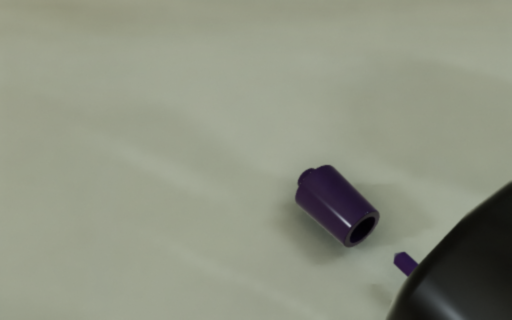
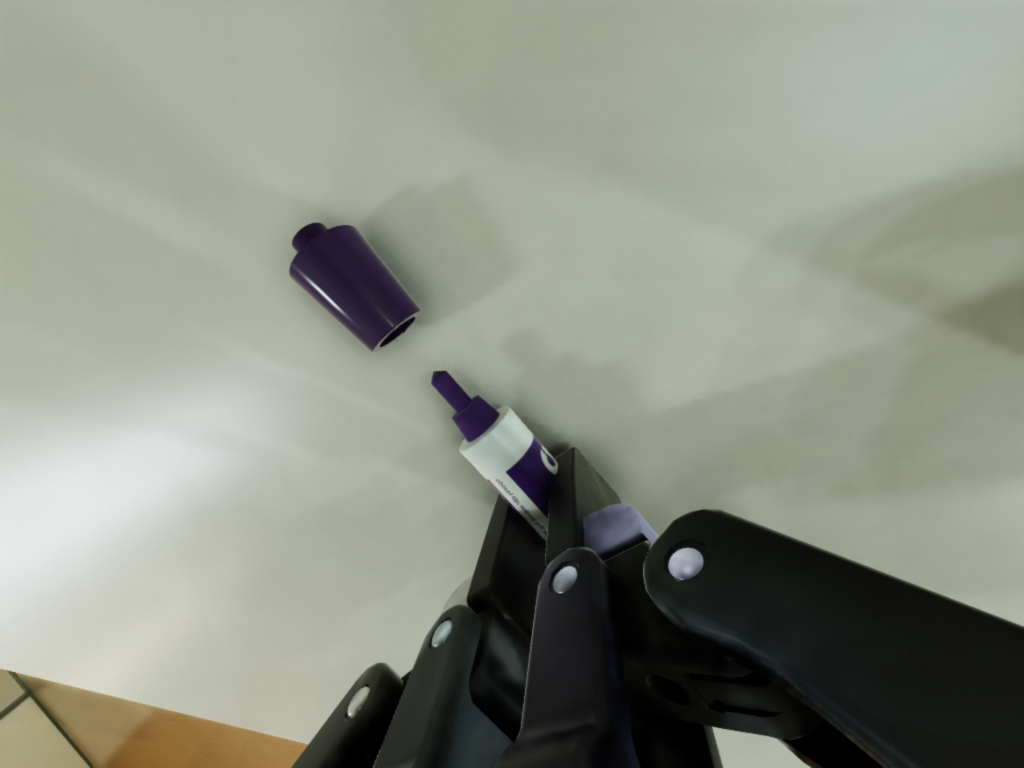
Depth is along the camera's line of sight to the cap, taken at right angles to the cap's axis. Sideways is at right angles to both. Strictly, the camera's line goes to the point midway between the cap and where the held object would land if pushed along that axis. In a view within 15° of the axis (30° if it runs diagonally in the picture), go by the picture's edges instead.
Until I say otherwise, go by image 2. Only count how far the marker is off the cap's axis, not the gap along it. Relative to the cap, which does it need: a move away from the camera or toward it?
away
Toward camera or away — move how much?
1.7 mm away from the camera.
